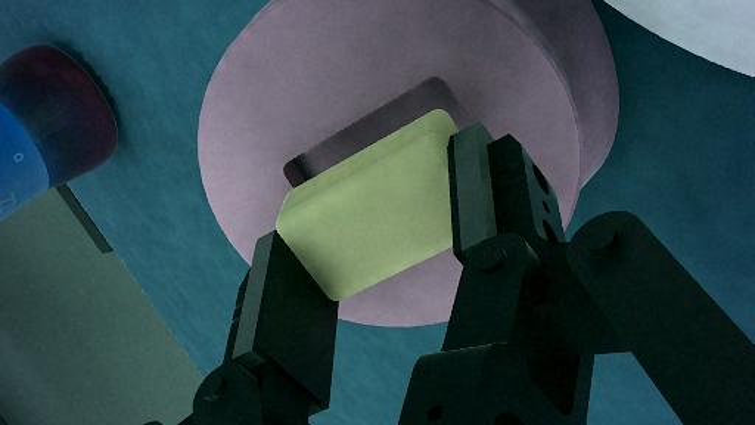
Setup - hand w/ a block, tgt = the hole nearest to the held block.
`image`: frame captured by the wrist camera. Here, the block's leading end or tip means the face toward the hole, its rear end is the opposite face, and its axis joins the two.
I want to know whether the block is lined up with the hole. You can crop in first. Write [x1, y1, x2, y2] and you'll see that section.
[170, 0, 560, 390]
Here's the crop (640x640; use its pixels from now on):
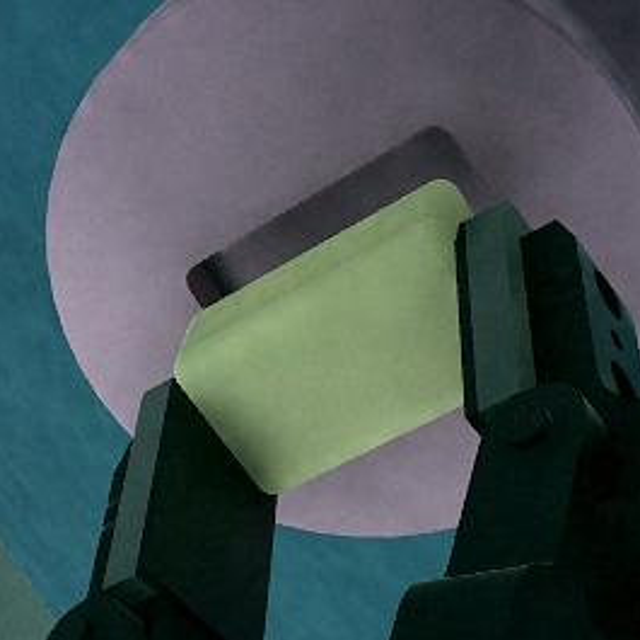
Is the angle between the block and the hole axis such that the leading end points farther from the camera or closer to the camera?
Closer
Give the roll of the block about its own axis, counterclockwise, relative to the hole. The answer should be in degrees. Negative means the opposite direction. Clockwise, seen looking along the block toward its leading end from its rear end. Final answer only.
0
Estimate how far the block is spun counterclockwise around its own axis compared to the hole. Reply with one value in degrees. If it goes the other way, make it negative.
0
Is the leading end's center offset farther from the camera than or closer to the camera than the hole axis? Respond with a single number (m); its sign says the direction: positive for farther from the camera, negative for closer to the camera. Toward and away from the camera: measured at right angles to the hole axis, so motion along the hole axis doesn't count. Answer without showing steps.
-0.0018
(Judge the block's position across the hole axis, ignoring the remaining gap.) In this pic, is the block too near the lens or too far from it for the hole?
Too near
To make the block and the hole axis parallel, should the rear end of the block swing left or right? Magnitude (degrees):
0°
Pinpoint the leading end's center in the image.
(361, 312)
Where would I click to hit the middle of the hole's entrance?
(355, 276)
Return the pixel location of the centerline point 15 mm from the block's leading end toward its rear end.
(347, 373)
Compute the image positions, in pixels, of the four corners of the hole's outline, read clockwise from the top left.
(174, 277), (439, 119), (541, 275), (279, 416)
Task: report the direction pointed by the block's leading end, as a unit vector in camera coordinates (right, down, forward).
[0.12, -0.53, 0.84]
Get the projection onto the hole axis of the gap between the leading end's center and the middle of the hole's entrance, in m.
0.0145 m
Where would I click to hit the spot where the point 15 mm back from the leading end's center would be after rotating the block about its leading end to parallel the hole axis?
(350, 365)
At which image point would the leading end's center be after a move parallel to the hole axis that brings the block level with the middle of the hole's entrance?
(370, 268)
